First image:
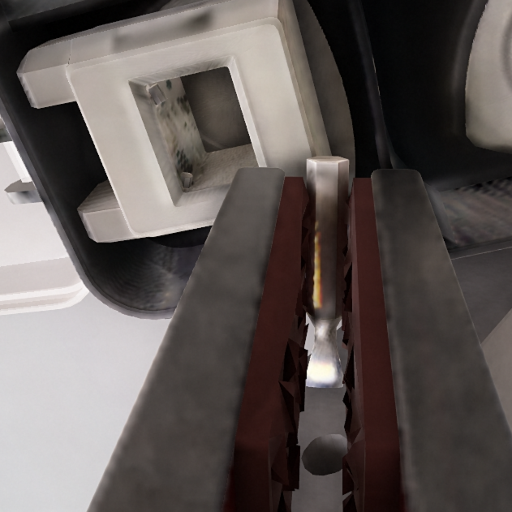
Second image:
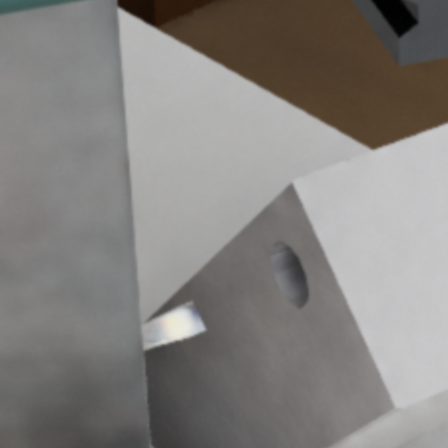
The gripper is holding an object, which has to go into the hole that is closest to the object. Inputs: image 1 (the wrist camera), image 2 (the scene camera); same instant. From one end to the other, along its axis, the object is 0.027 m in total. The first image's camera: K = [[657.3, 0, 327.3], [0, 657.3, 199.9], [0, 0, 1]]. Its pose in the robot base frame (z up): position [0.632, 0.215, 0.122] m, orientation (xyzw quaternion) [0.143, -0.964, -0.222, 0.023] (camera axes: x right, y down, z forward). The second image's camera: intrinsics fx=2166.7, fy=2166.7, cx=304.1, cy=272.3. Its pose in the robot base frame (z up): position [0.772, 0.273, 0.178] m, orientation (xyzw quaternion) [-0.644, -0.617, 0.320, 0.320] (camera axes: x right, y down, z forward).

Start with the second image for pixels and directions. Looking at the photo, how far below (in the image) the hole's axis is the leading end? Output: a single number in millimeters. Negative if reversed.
0.5

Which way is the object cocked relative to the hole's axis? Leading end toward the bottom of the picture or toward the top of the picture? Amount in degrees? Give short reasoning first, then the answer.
Leading end at (198, 315)
10 mm back along its center line: (93, 356)
If it were straight, that would be at (99, 354)
The difference has a component of 0.0 px toward the top of the picture
At about 11.43 px/mm, that's 0.0 / 11.43 = 0.0 mm
Its tail end leans asin(0.0 / 10) = 0° that way
Final answer: 0°

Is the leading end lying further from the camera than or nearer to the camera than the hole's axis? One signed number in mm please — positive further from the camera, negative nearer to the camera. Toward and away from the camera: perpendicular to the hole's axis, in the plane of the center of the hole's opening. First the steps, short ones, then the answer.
The second image: leading end at (198, 315), hole at (289, 274)
The first image: leading end at (324, 386), hole at (327, 454)
Let g be the gap along the axis, d the offset away from the second image's camera, and s the offset downward in the second image
s ≈ 0.5 mm
In the second image it looks 8.8 mm out along the axis: 0.91 g + 0.42 d = 8.8
In the first image it looks 2.2 mm across the axis (right is positive): 0.9 d - 0.43 s = 2.2
Solving: g = 8.4 mm, d = 2.7 mm
Final answer: 2.7

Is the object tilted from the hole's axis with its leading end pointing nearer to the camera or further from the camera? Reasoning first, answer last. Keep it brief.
If it were straight, the object would be seen about 68° from end-on
It's seen about 87° from end-on
Its tail end leans 87 - 68 = 19° further from the camera, so its leading end points nearer to the camera
Final answer: Nearer
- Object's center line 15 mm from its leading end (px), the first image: (326, 266)
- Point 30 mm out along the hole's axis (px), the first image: (257, 243)
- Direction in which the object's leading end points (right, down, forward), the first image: [-0.02, 0.97, 0.24]
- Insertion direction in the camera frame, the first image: [0.24, 0.88, 0.42]
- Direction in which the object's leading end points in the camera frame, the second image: [0.93, -0.36, 0.11]
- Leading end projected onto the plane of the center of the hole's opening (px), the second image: (280, 284)
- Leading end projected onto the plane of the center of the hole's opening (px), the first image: (340, 438)

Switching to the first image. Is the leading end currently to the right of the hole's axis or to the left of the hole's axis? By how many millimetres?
2.2 mm right

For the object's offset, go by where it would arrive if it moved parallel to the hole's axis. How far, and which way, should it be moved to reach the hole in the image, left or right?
2.2 mm left
